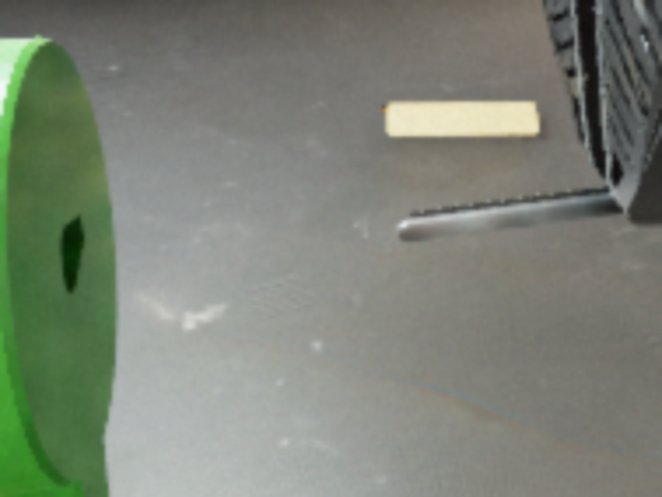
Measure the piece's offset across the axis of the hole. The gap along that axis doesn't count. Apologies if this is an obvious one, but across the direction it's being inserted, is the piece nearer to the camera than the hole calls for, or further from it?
further
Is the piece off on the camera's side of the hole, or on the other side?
the other side
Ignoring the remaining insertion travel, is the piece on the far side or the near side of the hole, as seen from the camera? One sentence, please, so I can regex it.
It is on the far side.
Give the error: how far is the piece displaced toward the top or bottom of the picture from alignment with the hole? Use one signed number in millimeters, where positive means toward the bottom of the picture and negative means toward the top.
+0.7 mm
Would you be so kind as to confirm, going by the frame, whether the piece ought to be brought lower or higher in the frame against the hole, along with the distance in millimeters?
Higher, 0.7 mm
